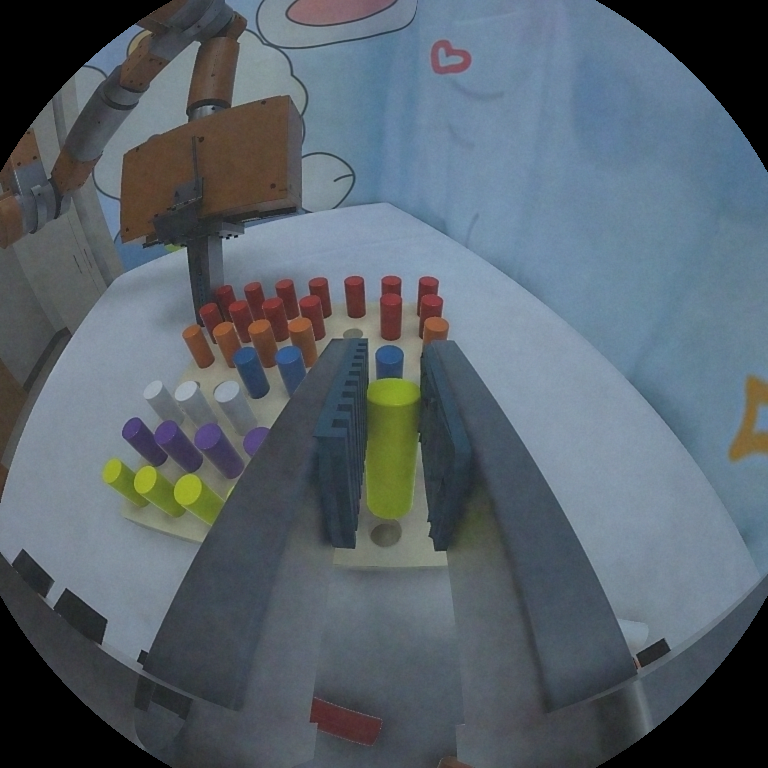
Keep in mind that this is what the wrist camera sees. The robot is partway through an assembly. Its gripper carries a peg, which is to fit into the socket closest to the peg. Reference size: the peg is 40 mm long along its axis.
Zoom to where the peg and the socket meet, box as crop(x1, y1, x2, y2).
crop(260, 350, 480, 570)
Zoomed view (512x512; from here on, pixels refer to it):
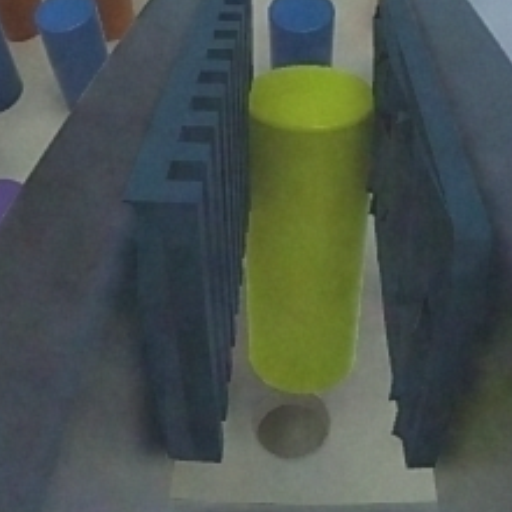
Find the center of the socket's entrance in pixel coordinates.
[291, 421]
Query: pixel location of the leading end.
[302, 355]
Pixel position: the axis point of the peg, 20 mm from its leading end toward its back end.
[305, 244]
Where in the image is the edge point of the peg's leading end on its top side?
[301, 318]
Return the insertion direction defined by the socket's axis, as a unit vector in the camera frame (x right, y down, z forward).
[0.01, 0.68, 0.74]
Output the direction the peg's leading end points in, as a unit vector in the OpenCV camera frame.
[-0.01, 0.90, 0.44]
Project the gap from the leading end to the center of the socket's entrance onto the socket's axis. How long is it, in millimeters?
Hard to tell when looking along the axis: probably 26 to 41 mm. A look from the side would settle it.
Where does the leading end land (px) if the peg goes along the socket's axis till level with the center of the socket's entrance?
[301, 421]
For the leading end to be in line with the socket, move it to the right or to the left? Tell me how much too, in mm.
1.8 mm left
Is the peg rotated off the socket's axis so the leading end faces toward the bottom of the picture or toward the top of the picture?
down
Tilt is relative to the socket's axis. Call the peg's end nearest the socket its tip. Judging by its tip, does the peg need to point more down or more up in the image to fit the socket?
up
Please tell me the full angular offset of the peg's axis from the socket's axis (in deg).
22
